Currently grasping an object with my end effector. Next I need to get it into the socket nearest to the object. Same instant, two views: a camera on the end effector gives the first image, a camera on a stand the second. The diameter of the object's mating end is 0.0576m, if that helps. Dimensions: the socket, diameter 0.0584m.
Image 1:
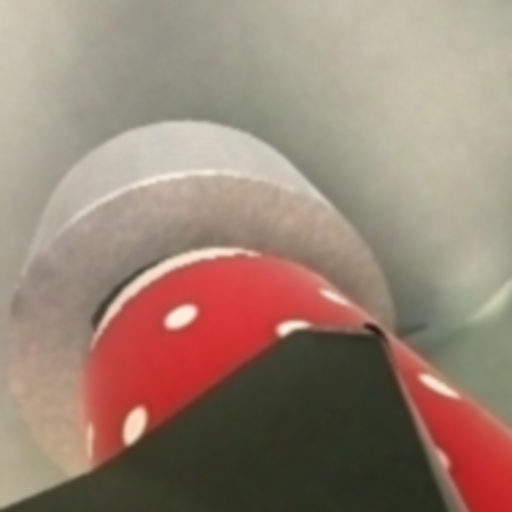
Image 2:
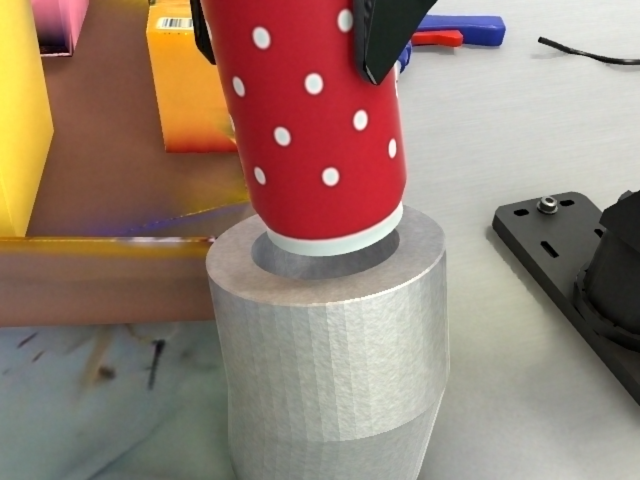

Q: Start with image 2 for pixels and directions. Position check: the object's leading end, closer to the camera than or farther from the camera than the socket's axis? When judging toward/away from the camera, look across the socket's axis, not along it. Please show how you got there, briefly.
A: Image 2: leading end at [334, 216], socket at [324, 243]
Image 1: leading end at [212, 366], socket at [206, 368]
Let g be the gap along the axis, d the offset away from image 2's camera, and s the offset to the right in image 2
s ≈ 4.6 mm
In image 2 it looks 9.4 mm out along the axis: 0.9 g + 0.43 d = 9.4
In image 1 it looks 1.3 mm across the axis (right is positive): -0.65 d - 0.76 s = 1.3
Solving: g = 14.0 mm, d = -7.4 mm
Answer: closer
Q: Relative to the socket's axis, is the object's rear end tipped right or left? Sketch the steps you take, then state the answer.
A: Leading end at [334, 216]
50 mm back along its center line: [311, 91]
If it were straight, that would be at [321, 85]
The difference has a component of 10.7 px left
At about 2.92 px/mm, that's 10.7 / 2.92 = 3.7 mm
Its rear end leans asin(3.7 / 50) = 4° that way, so its leading end points right
Answer: left
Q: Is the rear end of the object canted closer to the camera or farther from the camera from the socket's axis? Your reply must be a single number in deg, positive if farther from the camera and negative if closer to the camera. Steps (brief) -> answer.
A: If it were straight, the object would be seen about 66° from end-on
It's seen about 60° from end-on
Its rear end leans 66 - 60 = 6° closer to the camera, so its leading end points farther from the camera
Answer: -6
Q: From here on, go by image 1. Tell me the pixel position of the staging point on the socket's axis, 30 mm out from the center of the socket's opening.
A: [226, 445]
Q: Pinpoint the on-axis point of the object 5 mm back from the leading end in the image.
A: [219, 377]
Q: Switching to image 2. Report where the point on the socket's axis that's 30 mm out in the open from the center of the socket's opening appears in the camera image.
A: [317, 171]
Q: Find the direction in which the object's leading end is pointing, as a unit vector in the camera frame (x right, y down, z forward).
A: [0.17, 0.83, 0.53]
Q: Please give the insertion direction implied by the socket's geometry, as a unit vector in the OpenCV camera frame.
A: [0.10, 0.90, 0.43]
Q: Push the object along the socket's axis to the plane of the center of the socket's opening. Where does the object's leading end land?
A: [337, 250]
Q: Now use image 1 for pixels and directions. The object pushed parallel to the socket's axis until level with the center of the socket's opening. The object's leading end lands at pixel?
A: [204, 335]
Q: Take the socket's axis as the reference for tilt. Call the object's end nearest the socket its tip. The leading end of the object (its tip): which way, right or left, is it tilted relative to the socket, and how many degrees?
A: Left, 8°
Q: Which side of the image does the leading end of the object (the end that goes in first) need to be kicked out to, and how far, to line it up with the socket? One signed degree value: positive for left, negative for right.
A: -8°
